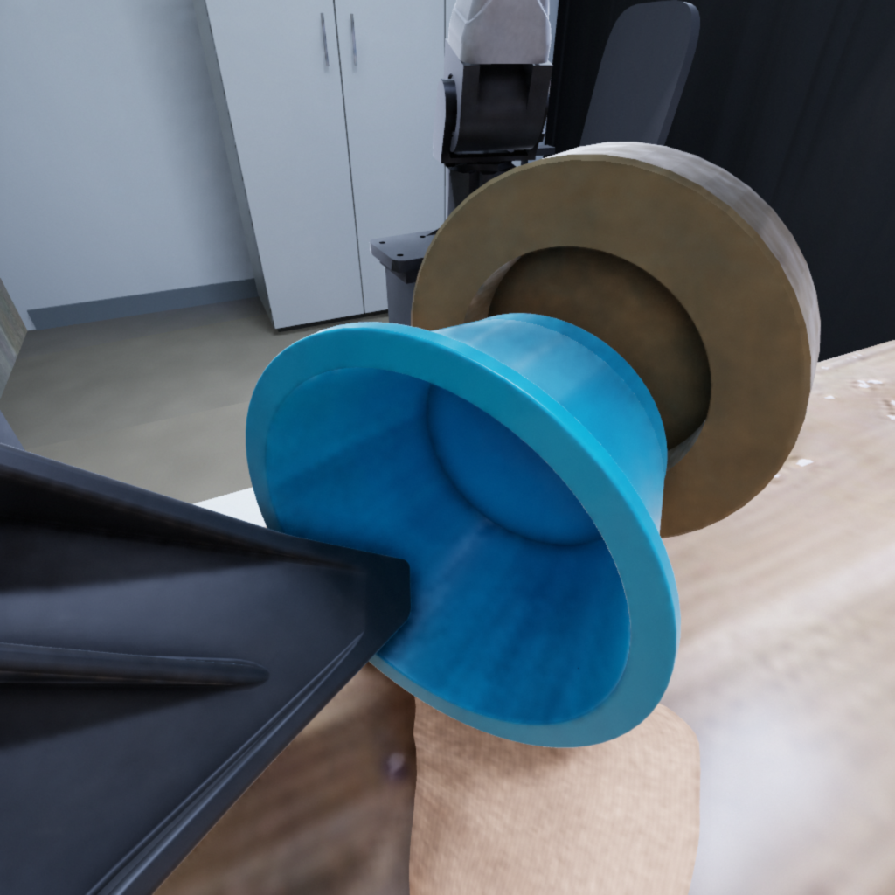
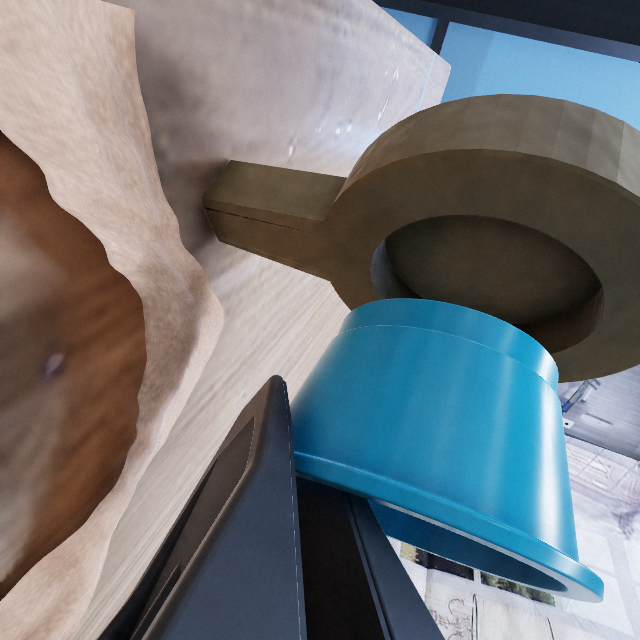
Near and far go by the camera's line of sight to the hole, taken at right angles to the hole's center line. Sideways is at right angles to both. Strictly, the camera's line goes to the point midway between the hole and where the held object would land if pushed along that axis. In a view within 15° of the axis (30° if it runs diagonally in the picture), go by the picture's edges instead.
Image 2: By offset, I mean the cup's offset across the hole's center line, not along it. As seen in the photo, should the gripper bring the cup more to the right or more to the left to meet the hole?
It should bring it more to the right.
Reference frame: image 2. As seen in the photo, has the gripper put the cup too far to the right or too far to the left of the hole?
It has put it too far to the left.
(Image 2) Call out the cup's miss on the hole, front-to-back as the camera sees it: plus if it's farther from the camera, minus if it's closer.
+1 mm
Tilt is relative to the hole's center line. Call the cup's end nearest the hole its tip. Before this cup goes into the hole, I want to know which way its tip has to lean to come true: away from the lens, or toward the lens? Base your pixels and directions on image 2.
Away from the lens
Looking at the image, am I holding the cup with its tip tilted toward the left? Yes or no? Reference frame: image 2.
Yes
